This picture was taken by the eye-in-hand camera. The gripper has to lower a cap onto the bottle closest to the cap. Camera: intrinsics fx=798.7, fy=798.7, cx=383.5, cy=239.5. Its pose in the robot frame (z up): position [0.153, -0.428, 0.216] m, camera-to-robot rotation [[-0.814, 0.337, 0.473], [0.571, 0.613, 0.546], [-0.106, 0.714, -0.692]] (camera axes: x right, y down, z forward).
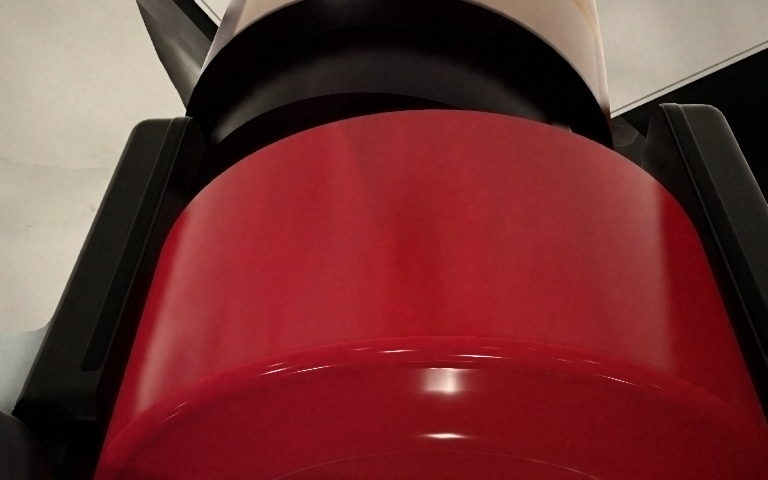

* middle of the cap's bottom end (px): [427, 323]
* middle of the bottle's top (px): [383, 258]
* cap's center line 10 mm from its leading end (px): [429, 417]
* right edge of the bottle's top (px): [585, 281]
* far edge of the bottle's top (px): [373, 373]
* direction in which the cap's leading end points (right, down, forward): [0.02, -0.72, 0.70]
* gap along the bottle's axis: 10.5 mm
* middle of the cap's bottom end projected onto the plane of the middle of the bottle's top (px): [434, 242]
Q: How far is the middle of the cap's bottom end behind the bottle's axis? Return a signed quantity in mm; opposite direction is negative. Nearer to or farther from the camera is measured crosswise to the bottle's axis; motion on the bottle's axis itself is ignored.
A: -3.2
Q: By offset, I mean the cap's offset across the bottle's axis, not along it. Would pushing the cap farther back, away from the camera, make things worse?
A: No
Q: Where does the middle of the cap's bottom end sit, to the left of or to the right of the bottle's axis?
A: right
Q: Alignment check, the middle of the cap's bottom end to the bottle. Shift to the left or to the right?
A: left
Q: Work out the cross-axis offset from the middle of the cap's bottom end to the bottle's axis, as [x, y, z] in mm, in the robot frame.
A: [6.0, -0.6, 0.0]
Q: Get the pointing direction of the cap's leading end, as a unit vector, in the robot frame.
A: [0.07, -0.05, -1.00]
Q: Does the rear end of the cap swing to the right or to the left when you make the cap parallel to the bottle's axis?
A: left
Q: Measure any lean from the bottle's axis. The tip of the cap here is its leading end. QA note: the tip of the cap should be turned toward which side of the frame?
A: Right
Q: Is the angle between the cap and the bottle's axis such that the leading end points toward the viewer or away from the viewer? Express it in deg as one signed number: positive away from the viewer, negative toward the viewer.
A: 0
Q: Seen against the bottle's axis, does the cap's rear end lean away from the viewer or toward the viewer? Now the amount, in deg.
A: 0°
